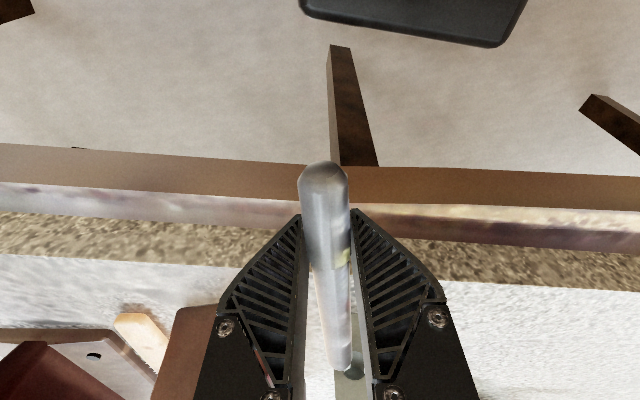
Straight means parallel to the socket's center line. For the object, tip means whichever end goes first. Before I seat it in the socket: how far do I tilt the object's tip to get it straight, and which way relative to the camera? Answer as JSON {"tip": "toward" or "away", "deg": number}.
{"tip": "away", "deg": 4.3}

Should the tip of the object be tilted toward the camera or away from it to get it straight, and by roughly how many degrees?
Away from the camera, 4.3°

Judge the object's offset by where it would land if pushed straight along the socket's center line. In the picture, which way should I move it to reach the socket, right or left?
right
